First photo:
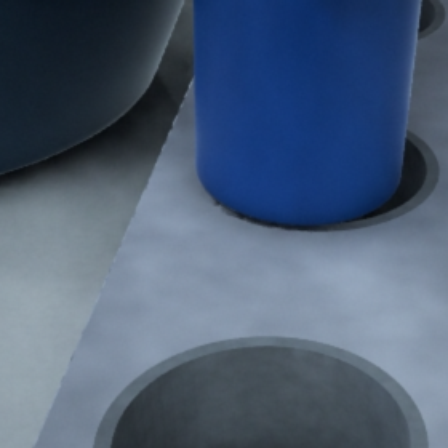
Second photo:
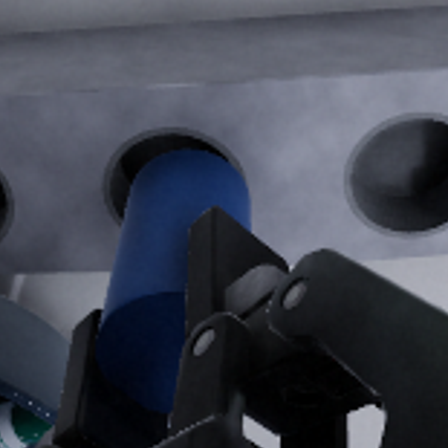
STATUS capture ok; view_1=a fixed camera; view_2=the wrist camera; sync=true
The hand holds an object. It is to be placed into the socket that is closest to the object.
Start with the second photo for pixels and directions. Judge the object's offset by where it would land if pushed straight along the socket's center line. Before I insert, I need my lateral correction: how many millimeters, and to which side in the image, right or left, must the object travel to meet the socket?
4.0 mm, left
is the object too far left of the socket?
no
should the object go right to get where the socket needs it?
no
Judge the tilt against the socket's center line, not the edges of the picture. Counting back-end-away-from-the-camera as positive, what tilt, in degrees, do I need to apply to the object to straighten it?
3 degrees
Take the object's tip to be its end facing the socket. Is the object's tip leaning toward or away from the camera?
It's leaning away from the camera.
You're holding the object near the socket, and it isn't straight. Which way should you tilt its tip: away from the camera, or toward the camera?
toward
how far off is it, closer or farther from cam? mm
farther, 1.8 mm
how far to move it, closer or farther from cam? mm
closer, 1.8 mm
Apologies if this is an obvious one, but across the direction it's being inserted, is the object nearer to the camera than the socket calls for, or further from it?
further
